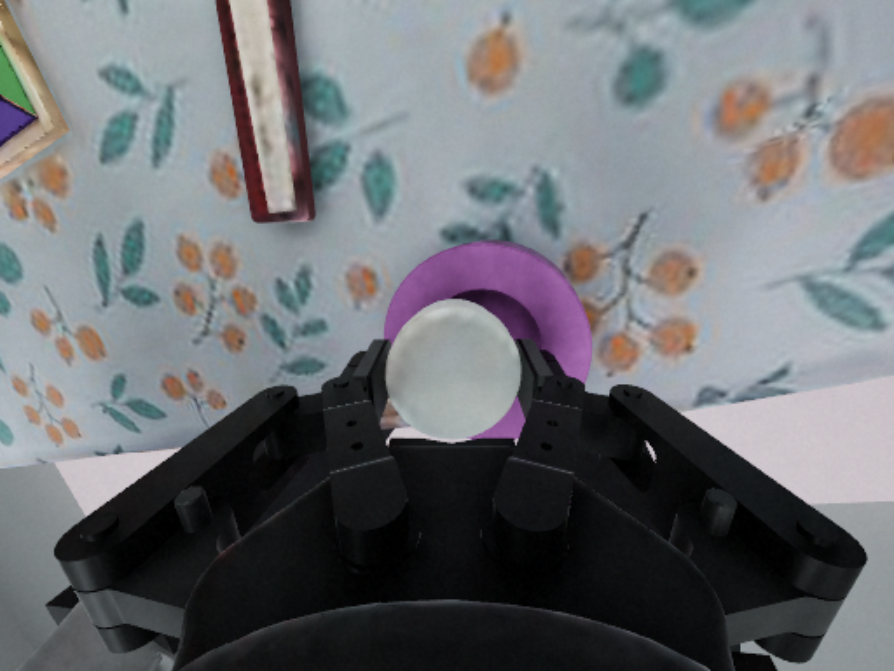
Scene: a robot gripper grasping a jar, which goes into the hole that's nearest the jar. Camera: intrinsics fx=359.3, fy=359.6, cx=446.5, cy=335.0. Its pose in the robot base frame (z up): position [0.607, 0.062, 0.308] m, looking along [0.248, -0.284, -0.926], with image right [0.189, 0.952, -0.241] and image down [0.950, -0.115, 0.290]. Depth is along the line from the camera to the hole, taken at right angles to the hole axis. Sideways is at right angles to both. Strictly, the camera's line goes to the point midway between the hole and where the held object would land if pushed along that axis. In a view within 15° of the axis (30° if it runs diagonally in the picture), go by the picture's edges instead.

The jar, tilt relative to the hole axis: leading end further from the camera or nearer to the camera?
further
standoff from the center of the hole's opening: 6.9 mm

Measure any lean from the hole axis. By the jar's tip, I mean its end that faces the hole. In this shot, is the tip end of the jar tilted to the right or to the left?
It's tilted to the left.

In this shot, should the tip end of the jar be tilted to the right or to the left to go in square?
It should be tilted to the right.

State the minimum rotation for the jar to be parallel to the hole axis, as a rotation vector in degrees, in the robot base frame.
[12, -2, 0]

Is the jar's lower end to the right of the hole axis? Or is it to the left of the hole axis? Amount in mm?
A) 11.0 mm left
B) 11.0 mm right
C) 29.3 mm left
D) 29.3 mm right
A

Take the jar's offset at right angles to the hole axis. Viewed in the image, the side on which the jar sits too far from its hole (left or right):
Left
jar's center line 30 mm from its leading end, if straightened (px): [435, 378]

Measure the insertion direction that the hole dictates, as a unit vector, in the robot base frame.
[0.00, 0.00, -1.00]
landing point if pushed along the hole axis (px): [455, 348]
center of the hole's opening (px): [480, 350]
